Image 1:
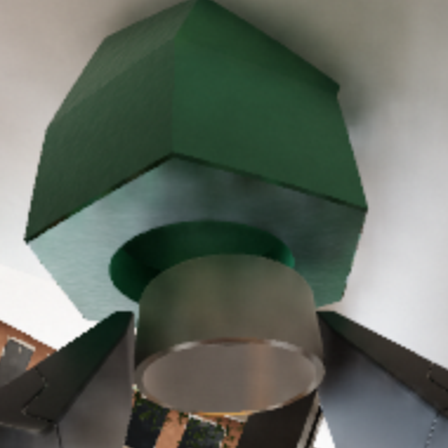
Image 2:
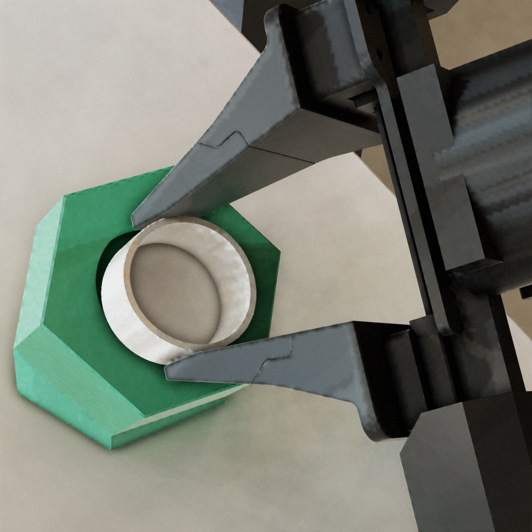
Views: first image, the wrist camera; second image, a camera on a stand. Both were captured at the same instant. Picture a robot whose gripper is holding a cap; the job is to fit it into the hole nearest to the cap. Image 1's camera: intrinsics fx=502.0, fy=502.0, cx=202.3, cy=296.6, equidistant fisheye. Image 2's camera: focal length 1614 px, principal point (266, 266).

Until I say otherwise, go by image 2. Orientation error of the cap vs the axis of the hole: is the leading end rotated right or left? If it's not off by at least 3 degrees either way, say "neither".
Left
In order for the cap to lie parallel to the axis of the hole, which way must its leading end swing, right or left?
Right
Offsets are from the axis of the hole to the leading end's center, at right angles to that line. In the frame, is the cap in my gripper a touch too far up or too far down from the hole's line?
down
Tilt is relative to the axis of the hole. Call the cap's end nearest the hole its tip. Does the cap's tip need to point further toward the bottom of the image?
No
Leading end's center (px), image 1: (226, 301)
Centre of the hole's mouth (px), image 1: (202, 275)
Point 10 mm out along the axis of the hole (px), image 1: (203, 317)
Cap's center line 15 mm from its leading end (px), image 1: (228, 364)
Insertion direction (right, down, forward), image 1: [-0.03, -0.89, 0.45]
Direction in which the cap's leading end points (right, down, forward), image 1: [0.00, -0.84, 0.54]
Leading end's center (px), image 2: (162, 302)
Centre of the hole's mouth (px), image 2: (165, 286)
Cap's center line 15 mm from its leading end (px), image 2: (184, 287)
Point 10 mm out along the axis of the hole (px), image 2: (176, 278)
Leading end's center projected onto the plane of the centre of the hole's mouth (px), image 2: (157, 306)
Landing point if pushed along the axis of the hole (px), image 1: (225, 282)
